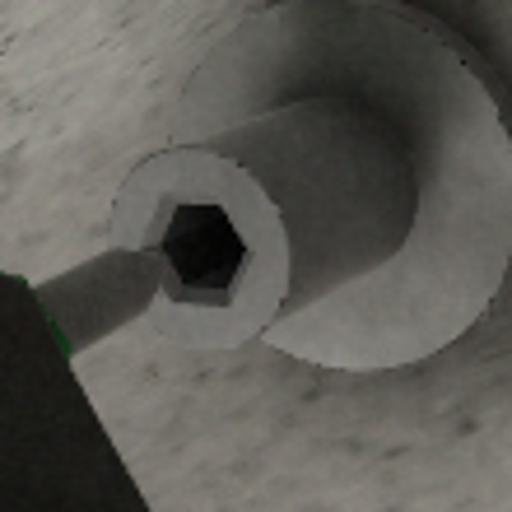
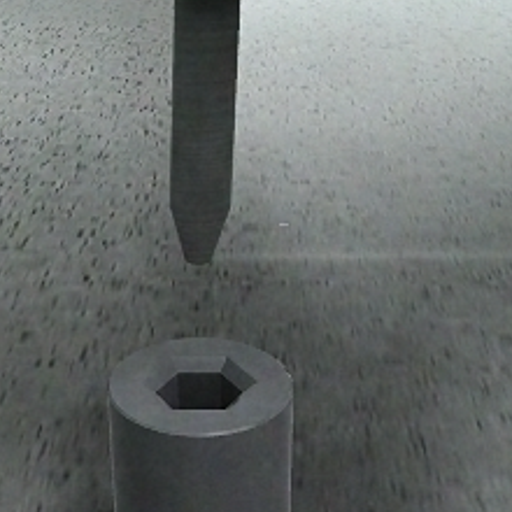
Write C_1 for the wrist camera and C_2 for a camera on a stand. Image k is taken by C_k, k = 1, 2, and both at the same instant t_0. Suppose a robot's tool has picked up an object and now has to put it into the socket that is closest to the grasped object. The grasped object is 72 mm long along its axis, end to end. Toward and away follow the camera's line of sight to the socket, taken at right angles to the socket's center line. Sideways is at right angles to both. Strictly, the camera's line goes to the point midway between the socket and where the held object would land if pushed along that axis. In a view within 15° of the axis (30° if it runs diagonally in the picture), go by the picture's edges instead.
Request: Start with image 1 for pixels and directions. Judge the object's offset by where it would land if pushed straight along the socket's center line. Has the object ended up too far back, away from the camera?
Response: No
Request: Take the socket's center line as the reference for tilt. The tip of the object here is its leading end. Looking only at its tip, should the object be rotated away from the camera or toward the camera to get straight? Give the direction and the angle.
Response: Toward the camera, 4.2°
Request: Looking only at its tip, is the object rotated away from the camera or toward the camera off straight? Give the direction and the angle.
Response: Away from the camera, 4.2°
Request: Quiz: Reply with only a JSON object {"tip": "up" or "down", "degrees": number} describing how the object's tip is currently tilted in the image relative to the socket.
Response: {"tip": "up", "degrees": 2.3}
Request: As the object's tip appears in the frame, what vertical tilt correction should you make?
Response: Tip tilted down
